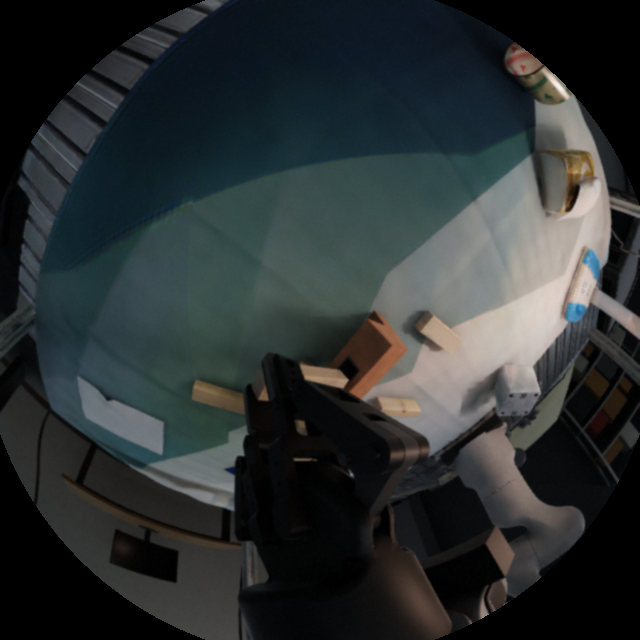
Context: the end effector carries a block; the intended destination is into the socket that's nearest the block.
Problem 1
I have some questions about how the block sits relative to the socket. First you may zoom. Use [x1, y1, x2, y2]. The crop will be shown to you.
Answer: [240, 300, 380, 440]
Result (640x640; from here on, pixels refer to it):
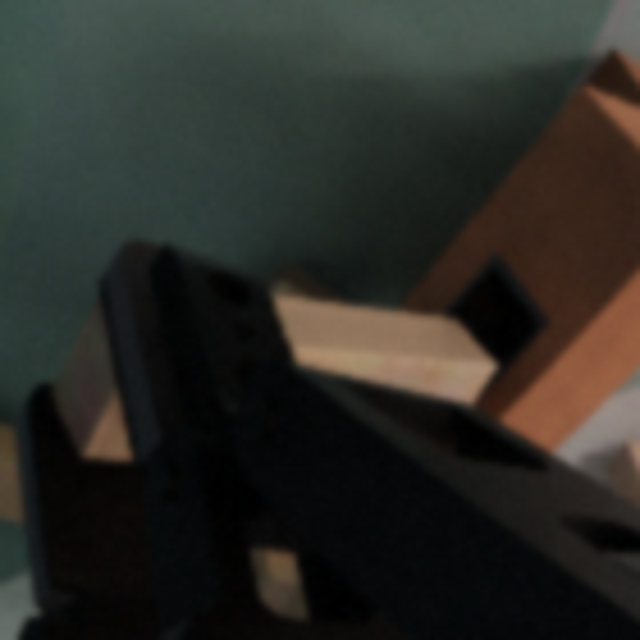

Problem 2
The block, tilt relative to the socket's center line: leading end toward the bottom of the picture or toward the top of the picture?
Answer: down

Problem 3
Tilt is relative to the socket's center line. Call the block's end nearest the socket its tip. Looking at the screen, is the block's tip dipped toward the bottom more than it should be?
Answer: Yes

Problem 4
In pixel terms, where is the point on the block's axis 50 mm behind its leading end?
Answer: (232, 377)

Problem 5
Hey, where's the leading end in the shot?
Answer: (443, 391)

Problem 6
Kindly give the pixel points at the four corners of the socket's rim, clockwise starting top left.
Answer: (493, 264), (539, 325), (454, 416), (413, 355)

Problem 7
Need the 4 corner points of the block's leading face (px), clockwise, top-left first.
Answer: (455, 317), (500, 366), (431, 465), (390, 414)

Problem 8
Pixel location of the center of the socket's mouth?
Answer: (473, 341)

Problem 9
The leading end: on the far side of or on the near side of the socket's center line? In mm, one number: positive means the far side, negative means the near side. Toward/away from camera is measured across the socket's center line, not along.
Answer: 4

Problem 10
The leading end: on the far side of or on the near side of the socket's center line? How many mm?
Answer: far side, 4 mm

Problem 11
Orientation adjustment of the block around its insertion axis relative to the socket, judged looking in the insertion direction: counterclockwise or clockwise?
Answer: clockwise

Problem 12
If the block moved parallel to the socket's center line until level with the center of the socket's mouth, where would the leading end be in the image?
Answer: (457, 391)

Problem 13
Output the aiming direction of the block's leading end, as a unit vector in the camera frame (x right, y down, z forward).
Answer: [0.71, 0.23, 0.66]

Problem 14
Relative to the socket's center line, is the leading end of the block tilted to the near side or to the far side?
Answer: near side

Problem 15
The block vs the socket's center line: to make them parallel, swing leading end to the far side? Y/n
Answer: yes

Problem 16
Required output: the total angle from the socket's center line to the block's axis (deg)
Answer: 3.5°
